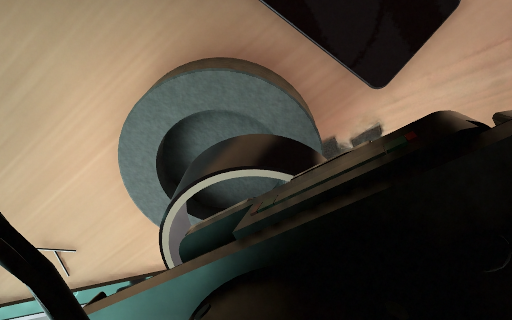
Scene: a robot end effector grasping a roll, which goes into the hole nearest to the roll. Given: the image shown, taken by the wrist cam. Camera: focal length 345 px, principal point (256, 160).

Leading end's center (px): (261, 211)
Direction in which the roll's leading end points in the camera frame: [0.07, -0.47, 0.88]
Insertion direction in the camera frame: [0.01, -0.48, 0.88]
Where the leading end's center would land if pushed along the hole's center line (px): (261, 159)
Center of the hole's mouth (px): (221, 171)
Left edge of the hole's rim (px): (155, 165)
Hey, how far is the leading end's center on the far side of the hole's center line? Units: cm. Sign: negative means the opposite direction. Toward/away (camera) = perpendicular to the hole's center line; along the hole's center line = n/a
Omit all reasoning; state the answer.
-1.18
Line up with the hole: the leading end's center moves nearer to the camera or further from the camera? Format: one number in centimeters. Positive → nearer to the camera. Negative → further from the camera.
-1.18
